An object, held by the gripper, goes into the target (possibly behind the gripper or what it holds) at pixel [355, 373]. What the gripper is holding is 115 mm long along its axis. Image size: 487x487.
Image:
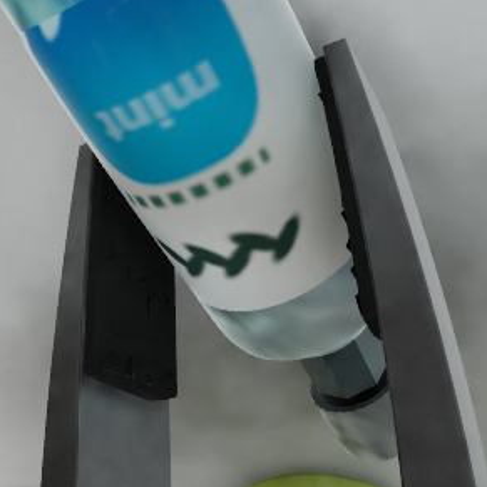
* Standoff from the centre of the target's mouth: 4.6 mm
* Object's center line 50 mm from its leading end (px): (263, 210)
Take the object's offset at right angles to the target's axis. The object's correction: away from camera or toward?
Away from the camera.
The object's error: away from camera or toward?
Toward the camera.
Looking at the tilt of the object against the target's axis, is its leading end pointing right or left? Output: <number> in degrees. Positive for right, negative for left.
0
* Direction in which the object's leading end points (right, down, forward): [0.47, 0.80, 0.38]
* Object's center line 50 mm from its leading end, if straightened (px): (254, 197)
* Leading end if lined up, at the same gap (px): (349, 361)
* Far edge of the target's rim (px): (343, 350)
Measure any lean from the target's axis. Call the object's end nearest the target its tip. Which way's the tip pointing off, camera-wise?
Away from the camera.
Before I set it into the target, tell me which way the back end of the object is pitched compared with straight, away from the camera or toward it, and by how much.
Toward the camera by 8°
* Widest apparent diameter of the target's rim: 86 px
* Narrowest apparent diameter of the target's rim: 54 px
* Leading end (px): (350, 365)
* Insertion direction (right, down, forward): [0.50, 0.83, 0.24]
